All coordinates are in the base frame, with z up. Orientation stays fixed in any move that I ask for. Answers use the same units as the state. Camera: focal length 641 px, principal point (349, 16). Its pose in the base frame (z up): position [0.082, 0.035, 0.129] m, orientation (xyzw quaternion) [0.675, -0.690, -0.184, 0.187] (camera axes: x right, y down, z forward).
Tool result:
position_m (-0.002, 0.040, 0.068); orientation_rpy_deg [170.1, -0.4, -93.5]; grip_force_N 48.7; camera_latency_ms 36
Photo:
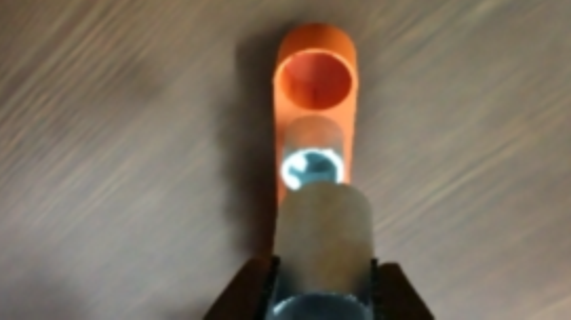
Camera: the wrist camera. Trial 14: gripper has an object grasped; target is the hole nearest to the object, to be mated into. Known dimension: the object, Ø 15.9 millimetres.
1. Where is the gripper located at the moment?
(-0.002, 0.040, 0.068)
